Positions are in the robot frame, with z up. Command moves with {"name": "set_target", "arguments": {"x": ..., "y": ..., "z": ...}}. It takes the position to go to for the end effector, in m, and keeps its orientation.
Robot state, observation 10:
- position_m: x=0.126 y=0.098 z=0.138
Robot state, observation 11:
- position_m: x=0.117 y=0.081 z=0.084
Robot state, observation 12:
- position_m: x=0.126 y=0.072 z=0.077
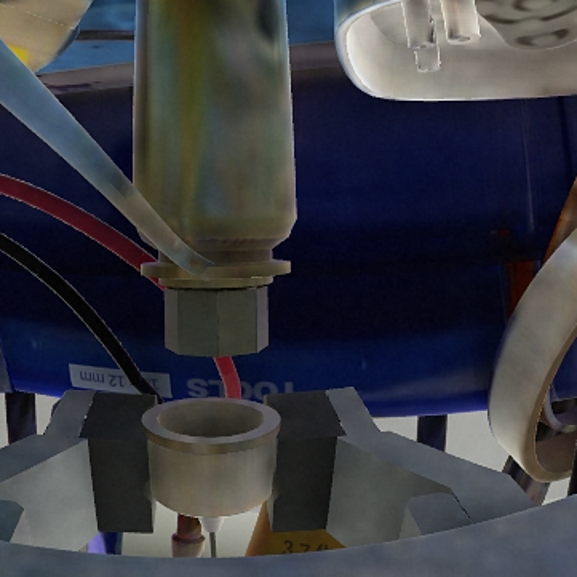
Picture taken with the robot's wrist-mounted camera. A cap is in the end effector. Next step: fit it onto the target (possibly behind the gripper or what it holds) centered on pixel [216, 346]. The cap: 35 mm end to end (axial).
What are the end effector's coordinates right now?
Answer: x=0.126 y=0.072 z=0.077
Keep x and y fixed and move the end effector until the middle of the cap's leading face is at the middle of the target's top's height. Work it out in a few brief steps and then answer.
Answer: Now at x=0.126 y=0.072 z=0.077
Move by x=0.000 y=0.000 z=-0.011
x: 0.126 + 0.000 = 0.126
y: 0.072 + 0.000 = 0.072
z: 0.077 - 0.011 = 0.066
Final answer: {"name": "set_target", "arguments": {"x": 0.126, "y": 0.072, "z": 0.066}}
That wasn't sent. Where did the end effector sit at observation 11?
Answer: x=0.117 y=0.081 z=0.084
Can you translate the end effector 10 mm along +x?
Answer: {"name": "set_target", "arguments": {"x": 0.136, "y": 0.072, "z": 0.077}}
